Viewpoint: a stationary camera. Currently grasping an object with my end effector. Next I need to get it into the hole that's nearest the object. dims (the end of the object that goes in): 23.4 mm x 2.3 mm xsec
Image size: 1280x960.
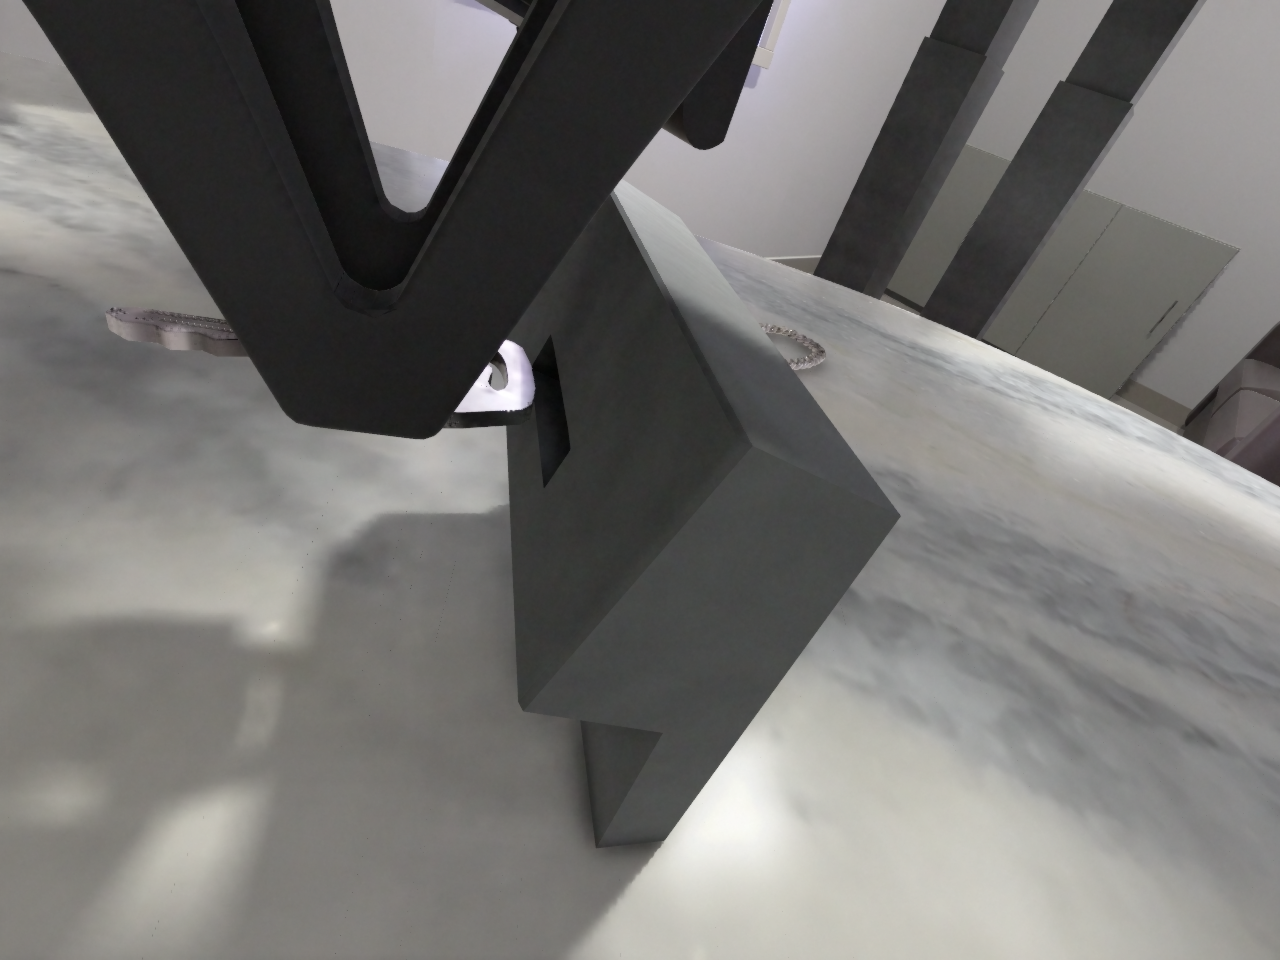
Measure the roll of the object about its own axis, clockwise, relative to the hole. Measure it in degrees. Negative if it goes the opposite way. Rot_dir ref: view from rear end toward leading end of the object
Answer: -2
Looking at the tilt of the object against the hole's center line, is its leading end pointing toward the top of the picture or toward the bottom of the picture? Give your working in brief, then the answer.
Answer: Leading end at (533, 384)
30 mm back along its center line: (274, 343)
If it were straight, that would be at (281, 274)
The difference has a component of 68.1 px toward the bottom of the picture
At about 8.98 px/mm, that's 68.1 / 8.98 = 7.6 mm
Its rear end leans asin(7.6 / 30) = 15° that way, so its leading end points toward the top of the picture
Final answer: Up
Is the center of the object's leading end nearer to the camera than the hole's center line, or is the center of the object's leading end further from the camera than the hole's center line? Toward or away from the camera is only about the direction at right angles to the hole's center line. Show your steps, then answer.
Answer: Leading end at (533, 384), hole at (548, 402)
Gap along the axis ≈ 1.8 mm
Pushed straight in, it lands at (546, 389)
Its miss has a component of 6.6 px further from the camera
Scale that way ≈ 2.38 px/mm
Offset = 6.6 / 2.38 = 2.8 mm
Final answer: Further
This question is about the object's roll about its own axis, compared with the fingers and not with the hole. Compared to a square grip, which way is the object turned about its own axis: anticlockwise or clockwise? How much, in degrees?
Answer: Clockwise, 2°
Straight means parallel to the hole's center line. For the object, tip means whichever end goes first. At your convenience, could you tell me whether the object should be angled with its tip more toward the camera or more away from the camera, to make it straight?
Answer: Away
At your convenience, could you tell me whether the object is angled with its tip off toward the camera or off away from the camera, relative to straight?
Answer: Toward
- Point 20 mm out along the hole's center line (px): (390, 334)
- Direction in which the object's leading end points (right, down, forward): [0.94, 0.11, 0.31]
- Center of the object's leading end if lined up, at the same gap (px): (535, 396)
